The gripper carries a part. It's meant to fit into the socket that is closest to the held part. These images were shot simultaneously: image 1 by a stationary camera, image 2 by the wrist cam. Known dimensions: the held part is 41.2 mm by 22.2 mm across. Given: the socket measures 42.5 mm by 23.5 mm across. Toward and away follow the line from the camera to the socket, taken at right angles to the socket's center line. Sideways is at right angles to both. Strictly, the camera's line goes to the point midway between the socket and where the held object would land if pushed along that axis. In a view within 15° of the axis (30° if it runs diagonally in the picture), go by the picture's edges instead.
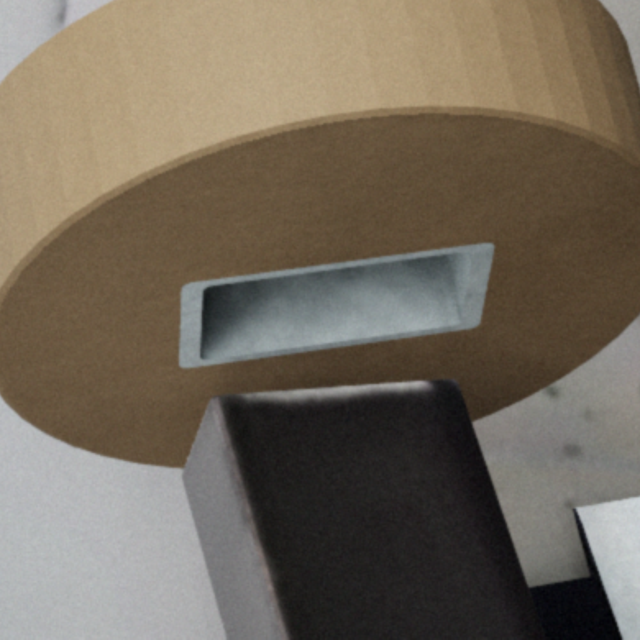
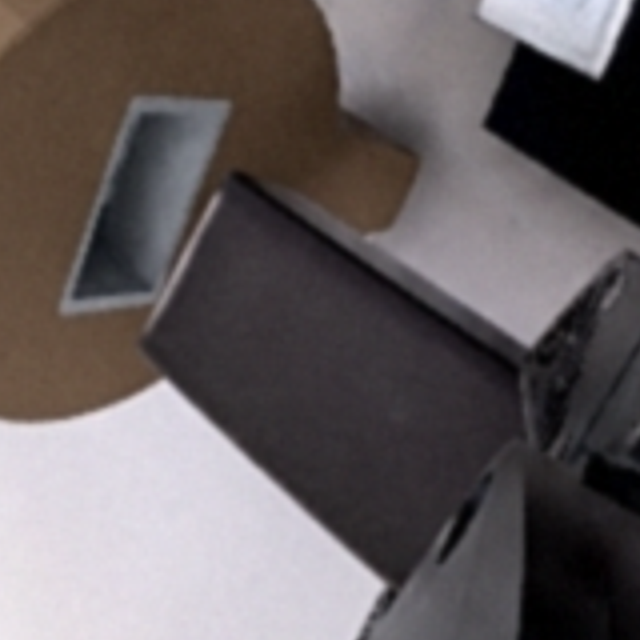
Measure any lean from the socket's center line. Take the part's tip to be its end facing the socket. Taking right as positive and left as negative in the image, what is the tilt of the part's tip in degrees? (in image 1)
-5°
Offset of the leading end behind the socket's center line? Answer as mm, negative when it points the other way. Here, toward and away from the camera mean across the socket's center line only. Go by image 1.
7.8
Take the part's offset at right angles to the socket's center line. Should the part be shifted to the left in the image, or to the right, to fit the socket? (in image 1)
It should be shifted to the right.
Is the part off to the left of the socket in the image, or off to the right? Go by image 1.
It's off to the left.
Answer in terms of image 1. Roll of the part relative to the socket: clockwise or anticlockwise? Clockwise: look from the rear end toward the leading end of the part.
Clockwise
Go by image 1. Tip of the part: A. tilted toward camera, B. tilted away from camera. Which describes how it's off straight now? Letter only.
B
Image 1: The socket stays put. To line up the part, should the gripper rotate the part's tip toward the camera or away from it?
Rotate the tip 5° toward the camera.
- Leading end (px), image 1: (318,424)
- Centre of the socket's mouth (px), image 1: (334,306)
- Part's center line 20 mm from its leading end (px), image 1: (351,531)
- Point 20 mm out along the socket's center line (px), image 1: (359,417)
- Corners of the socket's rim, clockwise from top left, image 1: (203,287), (473,250), (460,324), (199,361)
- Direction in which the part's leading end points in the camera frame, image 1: [-0.27, -0.78, 0.56]
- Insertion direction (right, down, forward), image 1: [-0.20, -0.85, 0.49]
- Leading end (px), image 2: (216,268)
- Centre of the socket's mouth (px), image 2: (144,208)
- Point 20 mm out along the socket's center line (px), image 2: (207,261)
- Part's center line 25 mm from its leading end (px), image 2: (295,333)
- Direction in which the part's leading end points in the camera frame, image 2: [-0.62, -0.39, 0.68]
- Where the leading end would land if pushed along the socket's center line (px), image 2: (168,228)
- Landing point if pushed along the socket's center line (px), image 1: (300,337)
